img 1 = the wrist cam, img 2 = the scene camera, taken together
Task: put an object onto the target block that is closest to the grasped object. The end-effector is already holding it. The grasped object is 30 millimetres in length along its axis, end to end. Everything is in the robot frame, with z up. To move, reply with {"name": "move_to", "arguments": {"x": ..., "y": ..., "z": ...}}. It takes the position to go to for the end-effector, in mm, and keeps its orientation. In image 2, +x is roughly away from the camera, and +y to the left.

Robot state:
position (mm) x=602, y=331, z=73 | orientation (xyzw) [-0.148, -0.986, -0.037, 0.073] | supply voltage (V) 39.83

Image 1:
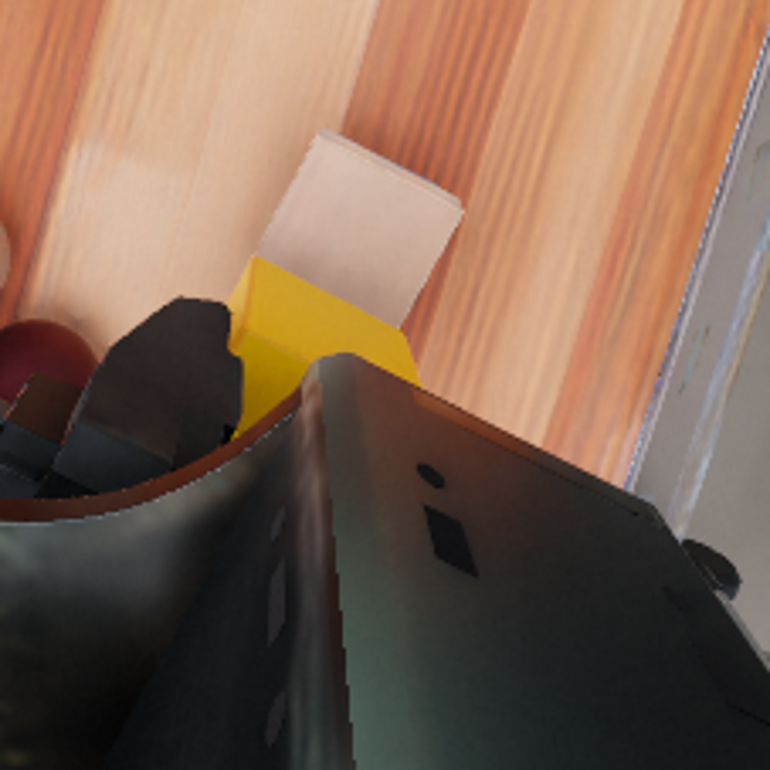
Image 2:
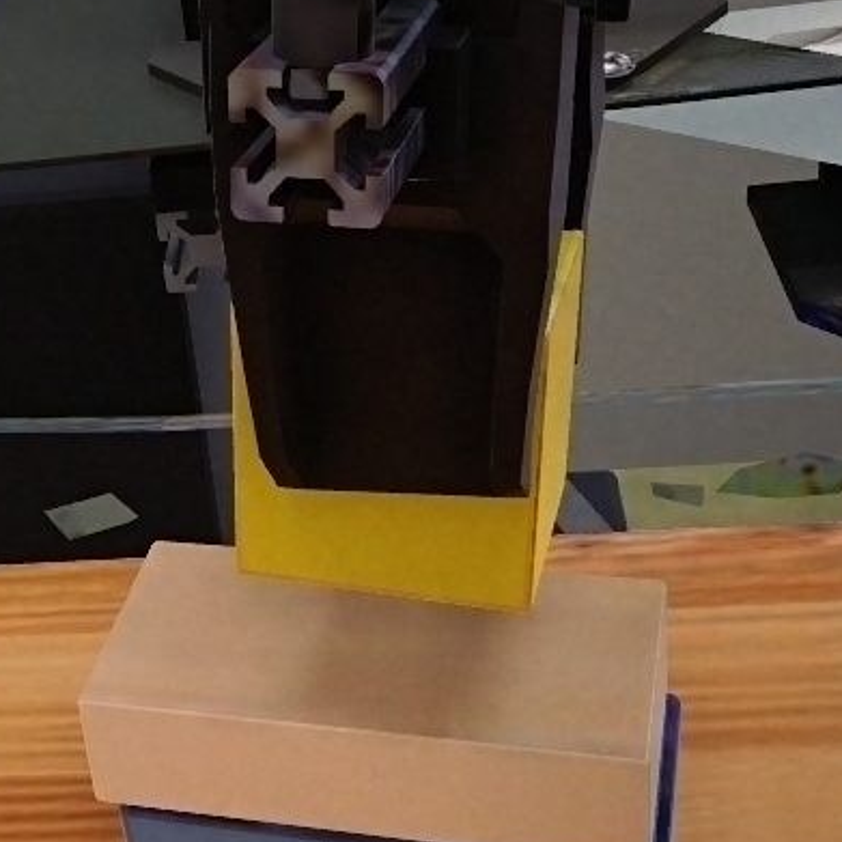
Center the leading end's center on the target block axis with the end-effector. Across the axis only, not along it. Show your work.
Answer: Now at x=602, y=331, z=73
Move by x=2, y=4, z=0
x: 602 + 2 = 604
y: 331 + 4 = 335
z: 73 + 0 = 73
=> {"name": "move_to", "arguments": {"x": 604, "y": 335, "z": 73}}
